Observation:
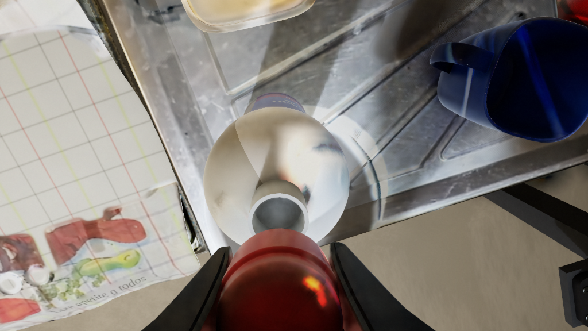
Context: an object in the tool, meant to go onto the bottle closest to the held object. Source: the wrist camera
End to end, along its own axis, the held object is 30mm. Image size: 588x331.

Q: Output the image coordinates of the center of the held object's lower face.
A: (279, 277)
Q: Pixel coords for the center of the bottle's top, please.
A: (278, 221)
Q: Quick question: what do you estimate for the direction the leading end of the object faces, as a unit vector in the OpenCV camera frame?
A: [-0.04, -0.01, 1.00]
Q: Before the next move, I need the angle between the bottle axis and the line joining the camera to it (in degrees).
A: 25
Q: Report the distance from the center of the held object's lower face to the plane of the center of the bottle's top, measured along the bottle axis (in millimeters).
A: 33
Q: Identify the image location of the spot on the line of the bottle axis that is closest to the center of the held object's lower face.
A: (279, 271)
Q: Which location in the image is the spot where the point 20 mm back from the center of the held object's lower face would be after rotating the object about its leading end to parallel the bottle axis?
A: (281, 329)
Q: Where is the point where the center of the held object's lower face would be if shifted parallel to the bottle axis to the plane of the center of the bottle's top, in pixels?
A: (278, 226)
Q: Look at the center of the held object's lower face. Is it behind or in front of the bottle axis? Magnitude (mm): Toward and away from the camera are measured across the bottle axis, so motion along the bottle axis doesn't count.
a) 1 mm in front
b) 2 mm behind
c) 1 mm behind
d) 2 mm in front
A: b
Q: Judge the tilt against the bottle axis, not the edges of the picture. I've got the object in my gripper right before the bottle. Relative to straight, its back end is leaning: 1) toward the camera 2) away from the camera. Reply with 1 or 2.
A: 1
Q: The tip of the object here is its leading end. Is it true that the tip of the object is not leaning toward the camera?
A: Yes
